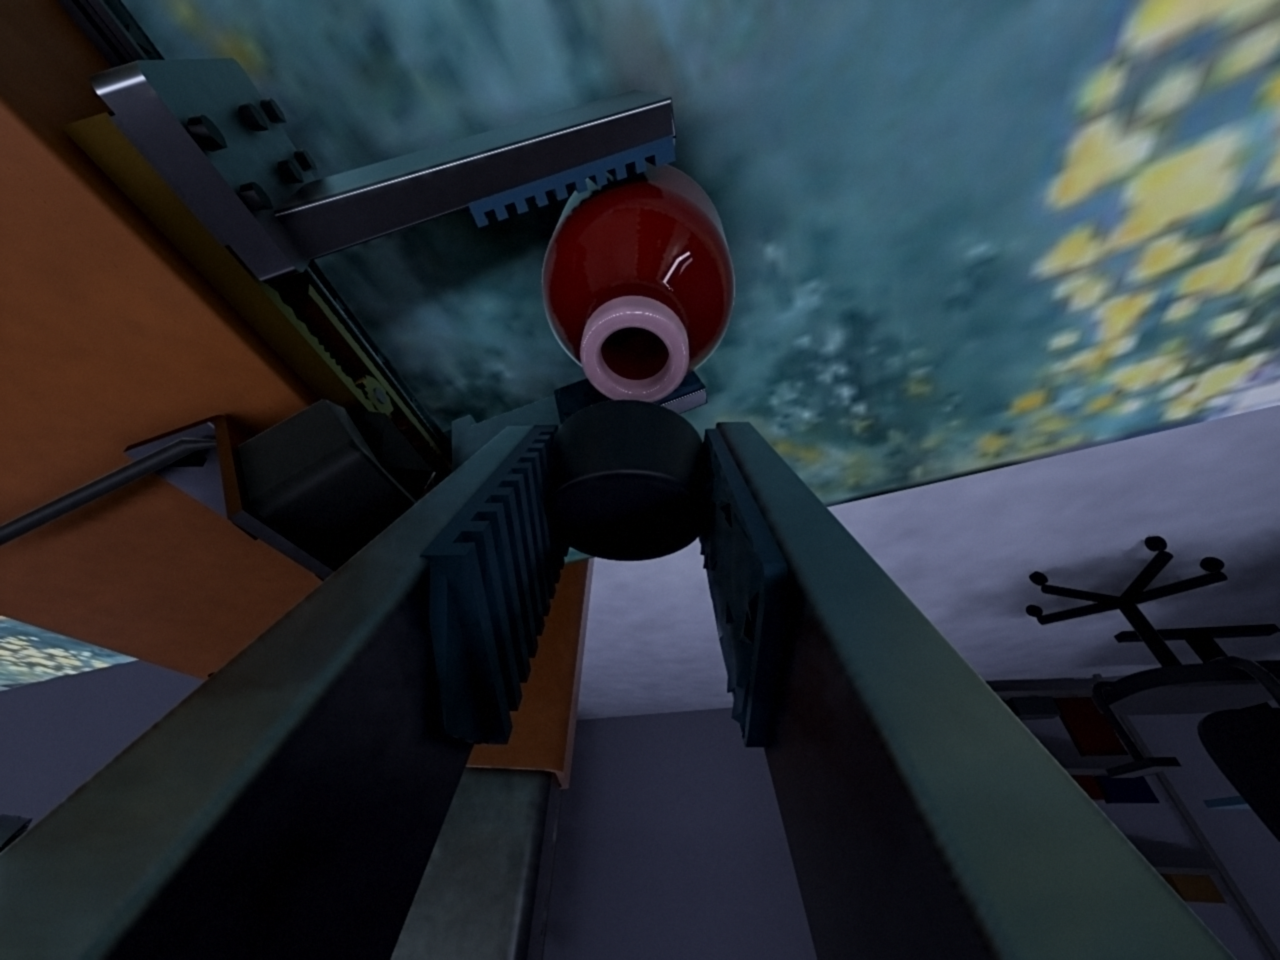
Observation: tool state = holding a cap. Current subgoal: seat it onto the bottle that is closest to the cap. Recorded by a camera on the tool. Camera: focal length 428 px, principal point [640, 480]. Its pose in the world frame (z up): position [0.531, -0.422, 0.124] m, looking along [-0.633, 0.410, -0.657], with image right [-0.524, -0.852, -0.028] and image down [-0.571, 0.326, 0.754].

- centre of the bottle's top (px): [633, 362]
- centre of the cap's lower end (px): [628, 456]
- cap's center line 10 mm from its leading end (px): [626, 503]
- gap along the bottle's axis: 21.9 mm
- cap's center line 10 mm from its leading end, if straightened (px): [625, 502]
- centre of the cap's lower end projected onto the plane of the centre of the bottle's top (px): [633, 380]
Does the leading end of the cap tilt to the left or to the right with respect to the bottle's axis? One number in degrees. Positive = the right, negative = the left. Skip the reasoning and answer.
-1
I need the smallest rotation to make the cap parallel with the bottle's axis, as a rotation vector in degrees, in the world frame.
[0, 2, 0]
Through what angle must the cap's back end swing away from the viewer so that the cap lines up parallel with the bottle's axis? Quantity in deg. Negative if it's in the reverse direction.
-2
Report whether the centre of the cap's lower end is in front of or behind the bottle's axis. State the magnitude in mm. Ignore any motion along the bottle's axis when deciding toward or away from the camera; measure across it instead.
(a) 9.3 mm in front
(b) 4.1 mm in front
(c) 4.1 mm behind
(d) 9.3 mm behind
c
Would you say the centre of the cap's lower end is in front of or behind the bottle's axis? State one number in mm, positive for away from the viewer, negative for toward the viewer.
4.1
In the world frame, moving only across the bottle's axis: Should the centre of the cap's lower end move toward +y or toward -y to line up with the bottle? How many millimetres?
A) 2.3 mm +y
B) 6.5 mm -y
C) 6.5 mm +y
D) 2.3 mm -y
D
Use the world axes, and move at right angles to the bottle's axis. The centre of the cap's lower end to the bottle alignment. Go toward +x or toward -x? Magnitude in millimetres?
+x, 3.4 mm
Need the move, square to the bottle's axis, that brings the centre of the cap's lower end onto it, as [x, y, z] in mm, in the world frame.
[3.4, -2.3, 0.0]
